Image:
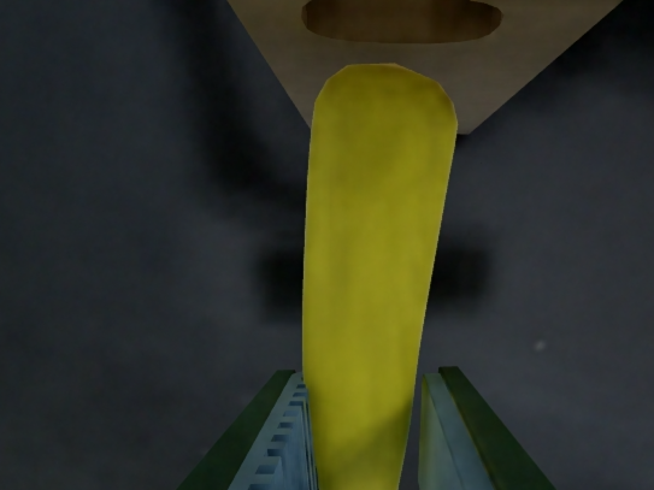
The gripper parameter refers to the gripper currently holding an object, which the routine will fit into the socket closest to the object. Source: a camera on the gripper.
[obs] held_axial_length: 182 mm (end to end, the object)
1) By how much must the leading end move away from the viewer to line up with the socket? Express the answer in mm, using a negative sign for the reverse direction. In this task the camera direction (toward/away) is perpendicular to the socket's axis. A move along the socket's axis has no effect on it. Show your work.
Leading end at (382, 62), socket at (401, 21)
Gap along the axis ≈ 3.2 mm
Pushed straight in, it lands at (383, 28)
Its miss has a component of 6.2 px away from the viewer
Scale that way ≈ 3.25 px/mm
Offset = 6.2 / 3.25 = 1.9 mm
So: -1.9
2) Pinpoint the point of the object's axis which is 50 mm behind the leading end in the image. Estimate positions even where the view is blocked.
(363, 424)
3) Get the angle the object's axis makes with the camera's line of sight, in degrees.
76°
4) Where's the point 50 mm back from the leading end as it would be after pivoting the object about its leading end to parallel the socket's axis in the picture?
(368, 424)
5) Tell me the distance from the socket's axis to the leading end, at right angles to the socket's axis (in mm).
2.8 mm
